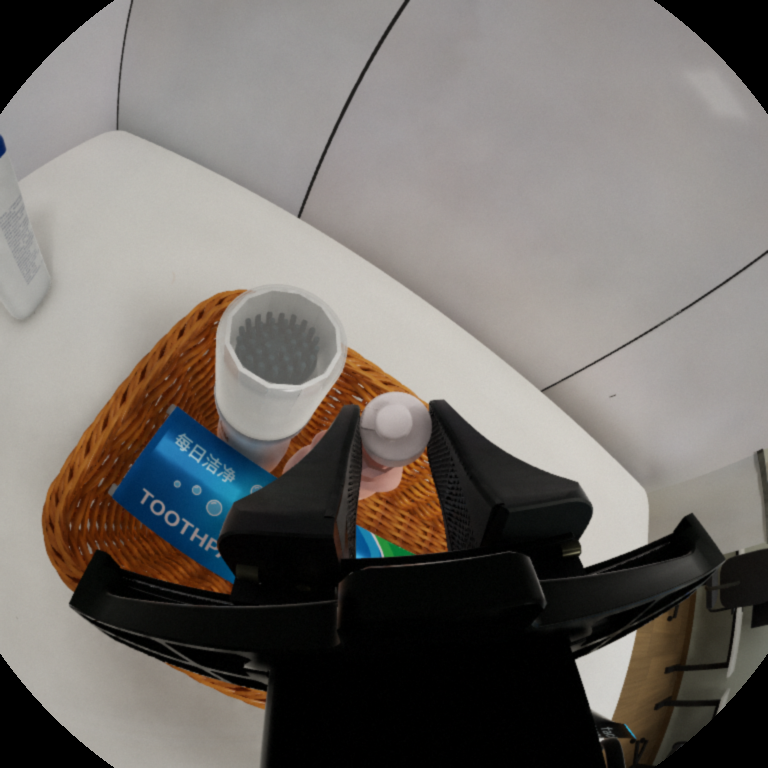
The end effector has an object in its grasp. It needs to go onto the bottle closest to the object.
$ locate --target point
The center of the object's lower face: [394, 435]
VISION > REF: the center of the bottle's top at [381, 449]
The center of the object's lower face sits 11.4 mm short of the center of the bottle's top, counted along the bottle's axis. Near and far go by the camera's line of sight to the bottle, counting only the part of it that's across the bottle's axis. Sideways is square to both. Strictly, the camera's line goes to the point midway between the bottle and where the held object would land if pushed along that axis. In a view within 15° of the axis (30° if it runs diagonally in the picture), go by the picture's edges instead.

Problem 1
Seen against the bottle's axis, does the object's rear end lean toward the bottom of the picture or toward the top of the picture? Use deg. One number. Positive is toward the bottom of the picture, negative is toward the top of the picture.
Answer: -12.6
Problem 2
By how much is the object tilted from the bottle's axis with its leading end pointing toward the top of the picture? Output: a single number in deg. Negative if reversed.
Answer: -12.6
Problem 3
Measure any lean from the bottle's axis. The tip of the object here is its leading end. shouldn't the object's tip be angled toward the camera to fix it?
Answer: yes
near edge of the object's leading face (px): [367, 454]
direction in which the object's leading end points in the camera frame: [0.01, 0.42, 0.91]
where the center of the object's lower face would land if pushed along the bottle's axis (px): [382, 443]
